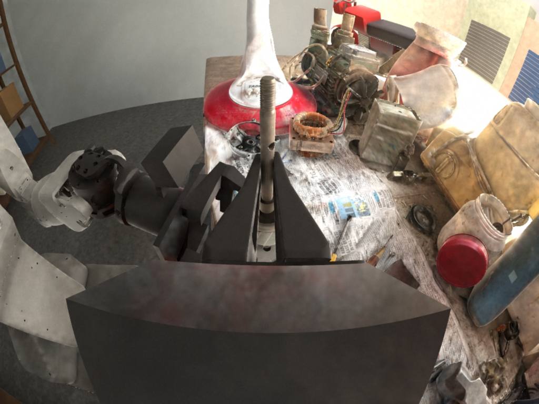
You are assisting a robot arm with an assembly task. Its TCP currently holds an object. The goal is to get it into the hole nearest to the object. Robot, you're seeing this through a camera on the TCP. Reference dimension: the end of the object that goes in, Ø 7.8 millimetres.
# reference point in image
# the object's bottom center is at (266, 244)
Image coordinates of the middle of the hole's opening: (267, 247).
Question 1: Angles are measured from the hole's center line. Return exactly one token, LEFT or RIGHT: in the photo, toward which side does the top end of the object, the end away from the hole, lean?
LEFT

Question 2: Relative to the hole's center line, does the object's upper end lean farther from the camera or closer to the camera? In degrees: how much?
1 degree closer

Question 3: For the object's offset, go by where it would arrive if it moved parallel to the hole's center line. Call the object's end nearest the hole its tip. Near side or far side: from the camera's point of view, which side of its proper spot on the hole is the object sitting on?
Far side

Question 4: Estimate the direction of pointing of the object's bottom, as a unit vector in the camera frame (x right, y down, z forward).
[-0.01, 0.60, 0.80]

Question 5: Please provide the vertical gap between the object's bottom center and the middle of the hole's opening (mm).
3

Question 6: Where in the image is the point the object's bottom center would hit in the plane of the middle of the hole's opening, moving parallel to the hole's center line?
(266, 246)
